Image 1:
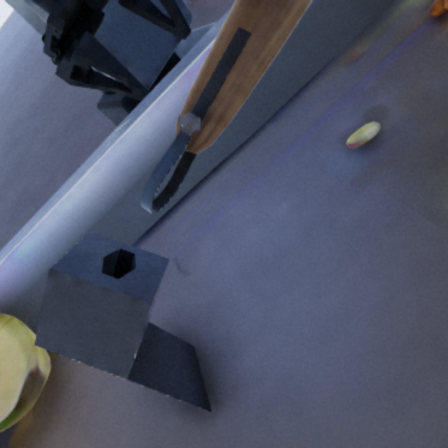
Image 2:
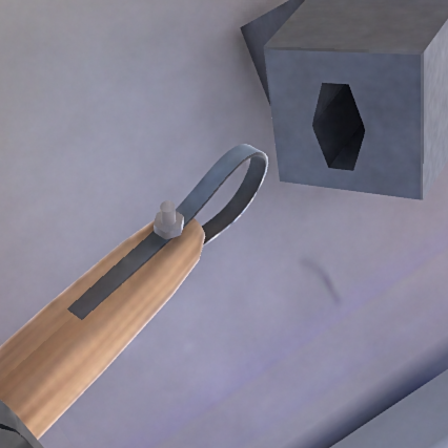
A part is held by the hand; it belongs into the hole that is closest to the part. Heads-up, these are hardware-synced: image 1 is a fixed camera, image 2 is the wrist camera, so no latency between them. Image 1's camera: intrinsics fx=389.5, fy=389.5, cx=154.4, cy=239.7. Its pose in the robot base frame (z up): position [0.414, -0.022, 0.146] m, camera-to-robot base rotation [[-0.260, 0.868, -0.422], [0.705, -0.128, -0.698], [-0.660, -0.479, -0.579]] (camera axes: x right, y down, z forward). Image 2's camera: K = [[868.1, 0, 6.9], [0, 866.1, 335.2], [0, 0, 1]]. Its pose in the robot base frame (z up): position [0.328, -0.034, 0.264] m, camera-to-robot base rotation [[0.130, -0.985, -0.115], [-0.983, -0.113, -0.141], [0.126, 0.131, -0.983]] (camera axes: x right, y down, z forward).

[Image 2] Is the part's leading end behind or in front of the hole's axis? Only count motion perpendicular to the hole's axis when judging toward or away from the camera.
in front
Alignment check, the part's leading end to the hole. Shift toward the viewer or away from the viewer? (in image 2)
away
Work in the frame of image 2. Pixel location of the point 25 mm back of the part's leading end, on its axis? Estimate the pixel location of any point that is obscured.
[185, 231]
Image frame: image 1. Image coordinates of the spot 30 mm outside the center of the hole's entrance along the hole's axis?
[139, 187]
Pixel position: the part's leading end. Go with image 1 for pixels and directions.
[148, 210]
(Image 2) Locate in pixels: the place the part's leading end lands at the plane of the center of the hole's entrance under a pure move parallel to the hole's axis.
[310, 97]
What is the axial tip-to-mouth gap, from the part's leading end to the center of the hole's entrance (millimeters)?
25.7 mm
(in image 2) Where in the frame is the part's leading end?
[260, 159]
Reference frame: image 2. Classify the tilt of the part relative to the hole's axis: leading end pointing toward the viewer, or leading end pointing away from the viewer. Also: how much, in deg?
toward, 14 deg
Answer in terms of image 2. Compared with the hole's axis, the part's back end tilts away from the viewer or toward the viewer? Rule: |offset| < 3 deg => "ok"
away
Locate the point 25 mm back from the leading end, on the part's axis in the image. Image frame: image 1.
[188, 143]
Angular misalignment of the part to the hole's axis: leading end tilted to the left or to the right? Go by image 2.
right
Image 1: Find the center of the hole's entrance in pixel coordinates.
[119, 262]
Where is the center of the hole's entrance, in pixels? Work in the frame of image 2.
[338, 127]
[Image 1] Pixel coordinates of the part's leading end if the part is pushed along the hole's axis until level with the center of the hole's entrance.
[129, 276]
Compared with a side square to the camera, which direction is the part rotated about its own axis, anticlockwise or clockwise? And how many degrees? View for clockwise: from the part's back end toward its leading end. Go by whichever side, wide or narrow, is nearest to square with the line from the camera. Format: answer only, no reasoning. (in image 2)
anticlockwise, 27 deg
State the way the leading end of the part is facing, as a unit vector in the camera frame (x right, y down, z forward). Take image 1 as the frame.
[-0.50, 0.82, 0.28]
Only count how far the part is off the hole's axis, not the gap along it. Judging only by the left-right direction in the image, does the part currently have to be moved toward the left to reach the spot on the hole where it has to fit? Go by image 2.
No
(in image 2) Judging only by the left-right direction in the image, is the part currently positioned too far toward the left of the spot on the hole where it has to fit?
Yes
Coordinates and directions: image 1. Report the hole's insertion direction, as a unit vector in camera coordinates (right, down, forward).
[-0.27, 0.88, 0.39]
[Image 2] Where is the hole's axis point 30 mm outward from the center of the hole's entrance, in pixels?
[281, 202]
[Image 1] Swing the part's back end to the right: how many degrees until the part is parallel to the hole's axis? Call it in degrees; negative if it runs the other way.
-14
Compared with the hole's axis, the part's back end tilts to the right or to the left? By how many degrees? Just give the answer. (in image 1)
right, 14 deg
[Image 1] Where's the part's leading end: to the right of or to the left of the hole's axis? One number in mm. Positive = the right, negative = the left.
5.0
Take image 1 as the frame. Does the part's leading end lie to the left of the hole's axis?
no
